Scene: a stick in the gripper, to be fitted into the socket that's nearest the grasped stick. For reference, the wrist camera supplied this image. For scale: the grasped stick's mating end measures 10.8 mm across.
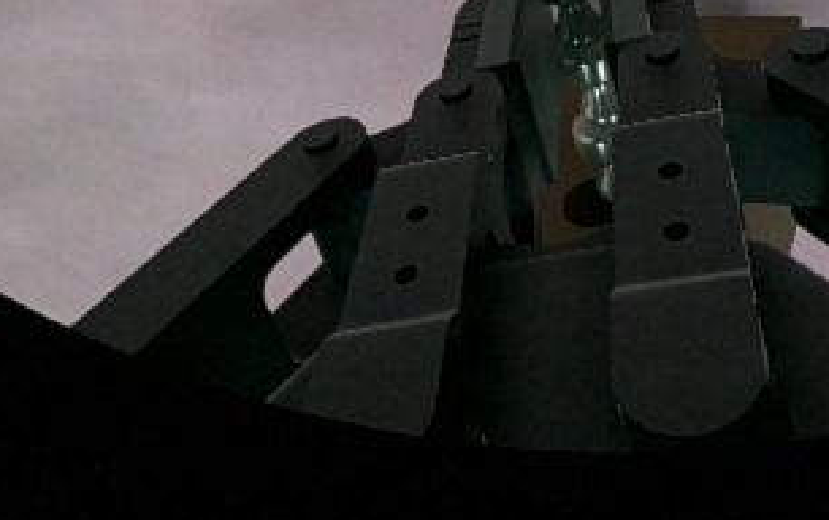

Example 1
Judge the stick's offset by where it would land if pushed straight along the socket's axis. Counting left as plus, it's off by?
-5.2 mm
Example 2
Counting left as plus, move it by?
5.2 mm
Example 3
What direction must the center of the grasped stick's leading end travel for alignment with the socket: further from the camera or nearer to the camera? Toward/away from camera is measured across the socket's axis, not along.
further
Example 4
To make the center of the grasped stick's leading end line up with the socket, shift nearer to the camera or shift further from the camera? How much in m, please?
0.0024 m further
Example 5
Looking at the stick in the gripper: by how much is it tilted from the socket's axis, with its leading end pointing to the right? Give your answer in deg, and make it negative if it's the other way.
0
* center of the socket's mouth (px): (597, 201)
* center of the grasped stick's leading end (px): (623, 190)
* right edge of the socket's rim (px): (633, 191)
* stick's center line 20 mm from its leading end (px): (598, 101)
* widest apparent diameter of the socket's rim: 74 px
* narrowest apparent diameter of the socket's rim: 49 px
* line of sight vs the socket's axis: 51°
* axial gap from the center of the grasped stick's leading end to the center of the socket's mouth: 0.0028 m
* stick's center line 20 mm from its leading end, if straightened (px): (598, 102)
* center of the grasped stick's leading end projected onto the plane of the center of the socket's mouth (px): (626, 202)
